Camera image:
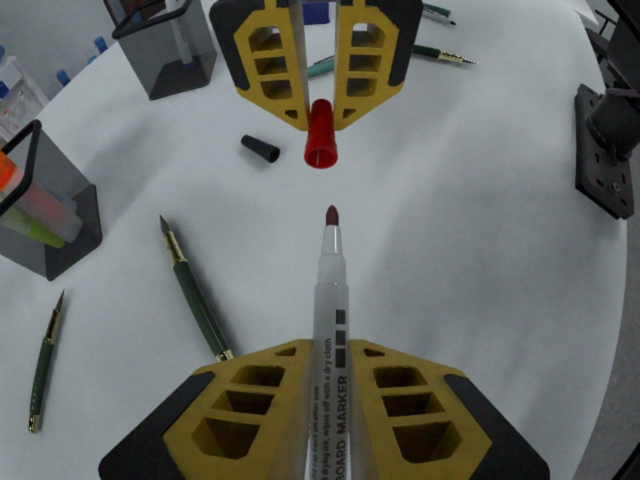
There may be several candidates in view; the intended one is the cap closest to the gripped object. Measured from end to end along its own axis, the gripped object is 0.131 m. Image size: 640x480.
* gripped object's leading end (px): (332,205)
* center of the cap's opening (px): (320,158)
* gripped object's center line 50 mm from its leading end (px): (330,351)
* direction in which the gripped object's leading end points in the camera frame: [0.02, -0.94, 0.35]
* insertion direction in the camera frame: [0.02, -0.89, 0.45]
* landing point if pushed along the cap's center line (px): (331,155)
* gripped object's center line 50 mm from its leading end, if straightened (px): (331,350)

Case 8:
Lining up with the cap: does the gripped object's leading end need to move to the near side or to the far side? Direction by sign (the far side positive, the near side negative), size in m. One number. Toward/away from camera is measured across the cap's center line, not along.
0.0021

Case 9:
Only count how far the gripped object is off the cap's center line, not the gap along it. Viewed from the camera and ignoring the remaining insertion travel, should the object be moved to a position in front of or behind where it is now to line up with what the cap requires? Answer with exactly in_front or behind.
behind

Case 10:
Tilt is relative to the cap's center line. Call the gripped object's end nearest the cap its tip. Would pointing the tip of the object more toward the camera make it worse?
Yes

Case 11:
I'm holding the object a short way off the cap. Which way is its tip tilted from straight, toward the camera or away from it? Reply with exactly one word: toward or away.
toward
